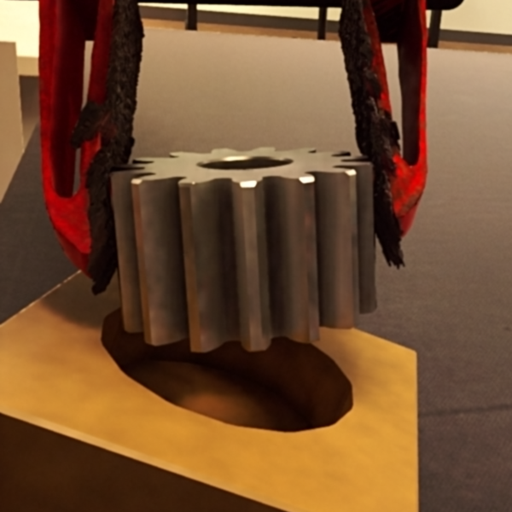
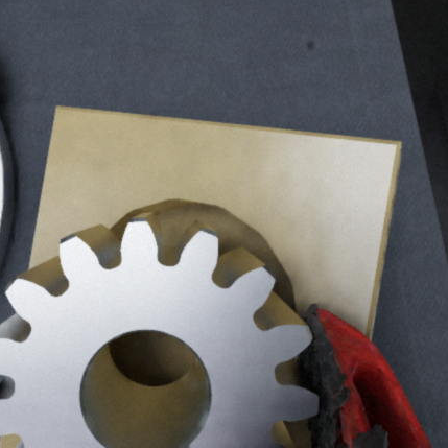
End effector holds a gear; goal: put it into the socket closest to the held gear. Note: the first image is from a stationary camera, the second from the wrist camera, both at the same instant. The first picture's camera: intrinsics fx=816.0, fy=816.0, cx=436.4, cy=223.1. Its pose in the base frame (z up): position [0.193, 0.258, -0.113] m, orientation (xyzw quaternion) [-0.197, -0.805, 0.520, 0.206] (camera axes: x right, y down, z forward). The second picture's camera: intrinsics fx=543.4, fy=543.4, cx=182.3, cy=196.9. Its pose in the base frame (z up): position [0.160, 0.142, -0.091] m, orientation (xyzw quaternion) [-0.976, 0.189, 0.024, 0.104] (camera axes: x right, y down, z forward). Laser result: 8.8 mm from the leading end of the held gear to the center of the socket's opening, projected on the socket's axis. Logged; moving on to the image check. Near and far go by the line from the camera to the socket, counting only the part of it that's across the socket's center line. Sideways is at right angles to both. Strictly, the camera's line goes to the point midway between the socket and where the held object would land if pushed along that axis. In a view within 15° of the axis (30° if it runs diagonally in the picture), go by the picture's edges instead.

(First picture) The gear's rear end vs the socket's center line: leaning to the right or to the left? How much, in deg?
22 deg left

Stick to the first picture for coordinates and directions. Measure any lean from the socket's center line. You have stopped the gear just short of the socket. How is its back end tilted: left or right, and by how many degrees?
Left, 22°
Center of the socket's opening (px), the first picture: (233, 358)
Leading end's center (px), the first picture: (253, 308)
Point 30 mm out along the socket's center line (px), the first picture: (294, 198)
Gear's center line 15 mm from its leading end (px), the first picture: (248, 223)
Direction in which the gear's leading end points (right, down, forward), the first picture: [0.01, 0.98, 0.21]
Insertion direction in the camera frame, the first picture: [-0.38, 0.91, 0.19]
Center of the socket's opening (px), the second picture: (176, 320)
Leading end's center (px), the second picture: (154, 340)
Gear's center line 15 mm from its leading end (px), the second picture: (149, 368)
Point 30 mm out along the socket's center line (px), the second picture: (89, 352)
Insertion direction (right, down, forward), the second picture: [0.37, 0.07, 0.93]
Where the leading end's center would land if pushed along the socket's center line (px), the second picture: (174, 331)
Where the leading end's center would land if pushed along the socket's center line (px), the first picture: (236, 353)
